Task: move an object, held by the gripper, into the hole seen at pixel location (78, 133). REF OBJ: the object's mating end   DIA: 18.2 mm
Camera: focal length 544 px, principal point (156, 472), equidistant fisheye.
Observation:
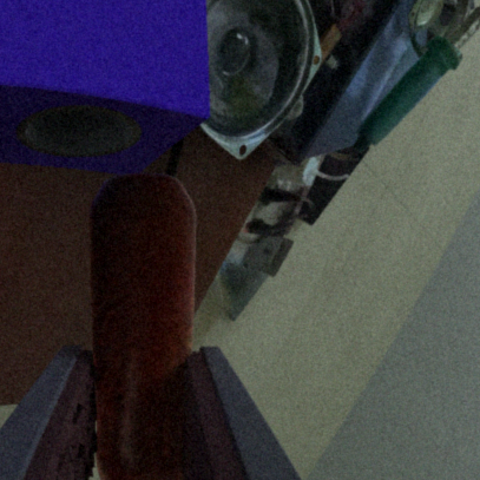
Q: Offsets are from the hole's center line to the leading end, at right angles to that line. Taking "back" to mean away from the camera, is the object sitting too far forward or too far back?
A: too far forward
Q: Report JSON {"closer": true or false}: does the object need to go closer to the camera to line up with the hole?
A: {"closer": false}
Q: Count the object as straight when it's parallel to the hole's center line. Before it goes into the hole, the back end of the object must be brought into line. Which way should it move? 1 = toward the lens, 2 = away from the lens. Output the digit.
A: 1
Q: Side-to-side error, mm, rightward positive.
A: 12 mm
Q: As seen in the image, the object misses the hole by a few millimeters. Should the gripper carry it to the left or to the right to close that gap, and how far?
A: To the left, 12 mm
